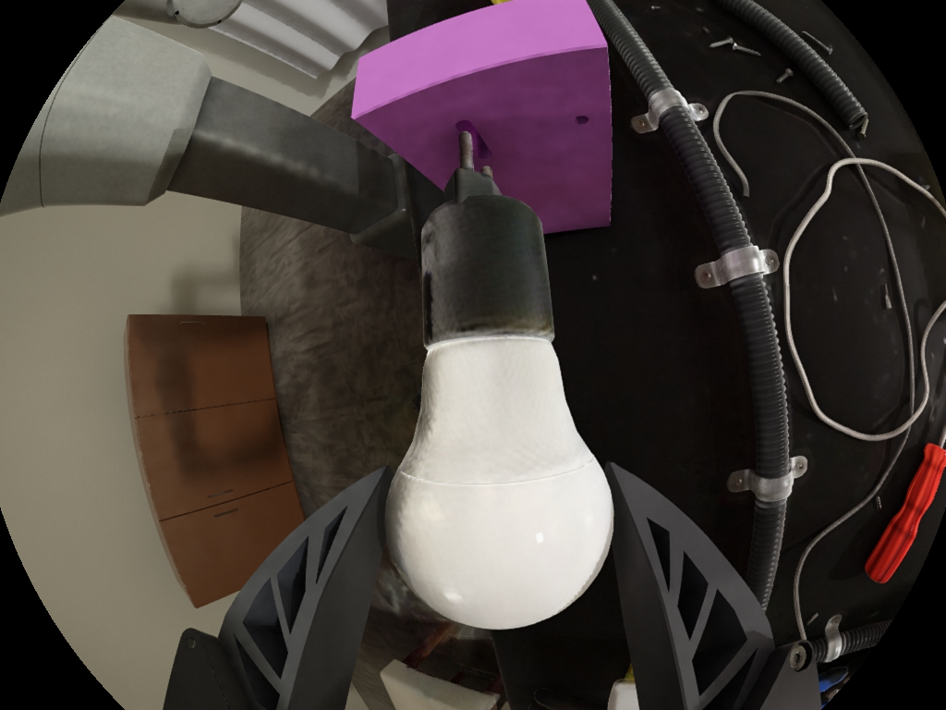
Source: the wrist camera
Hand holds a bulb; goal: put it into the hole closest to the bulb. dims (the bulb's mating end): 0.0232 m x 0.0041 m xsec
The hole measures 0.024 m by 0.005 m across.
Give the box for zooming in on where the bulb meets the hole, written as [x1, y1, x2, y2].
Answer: [300, 60, 640, 400]
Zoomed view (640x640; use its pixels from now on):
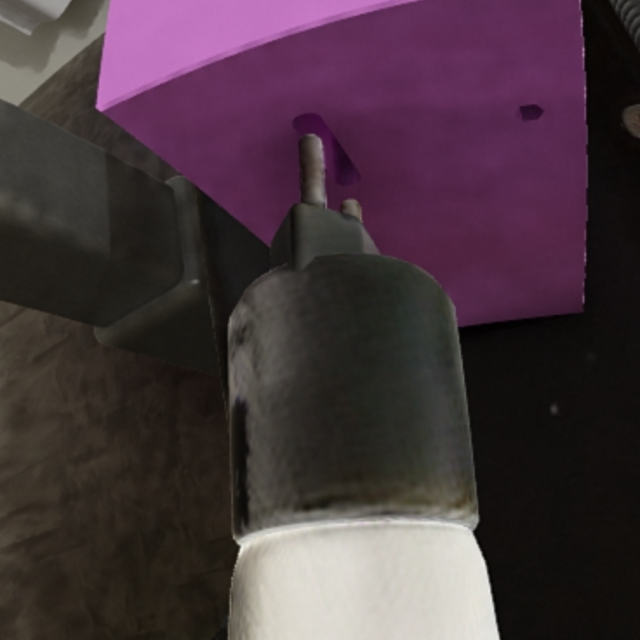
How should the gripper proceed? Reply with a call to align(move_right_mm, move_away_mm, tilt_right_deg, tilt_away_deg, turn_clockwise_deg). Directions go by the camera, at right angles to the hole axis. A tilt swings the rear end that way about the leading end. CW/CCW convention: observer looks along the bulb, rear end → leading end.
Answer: align(0.1, -2.8, 0, 8, 0)
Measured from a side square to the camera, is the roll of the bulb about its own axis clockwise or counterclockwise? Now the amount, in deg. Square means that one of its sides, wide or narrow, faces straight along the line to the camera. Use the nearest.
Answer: 18° counterclockwise
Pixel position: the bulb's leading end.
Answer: [330, 173]
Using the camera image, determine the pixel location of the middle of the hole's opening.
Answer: [329, 152]
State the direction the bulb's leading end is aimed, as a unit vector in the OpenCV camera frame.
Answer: [-0.06, -0.99, 0.13]
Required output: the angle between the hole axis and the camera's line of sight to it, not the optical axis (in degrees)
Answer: 55
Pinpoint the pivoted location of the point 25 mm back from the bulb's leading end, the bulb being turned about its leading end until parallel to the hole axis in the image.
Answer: [342, 304]
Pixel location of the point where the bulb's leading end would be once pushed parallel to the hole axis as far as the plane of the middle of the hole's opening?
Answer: [329, 161]
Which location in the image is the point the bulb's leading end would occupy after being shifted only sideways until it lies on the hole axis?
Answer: [330, 164]
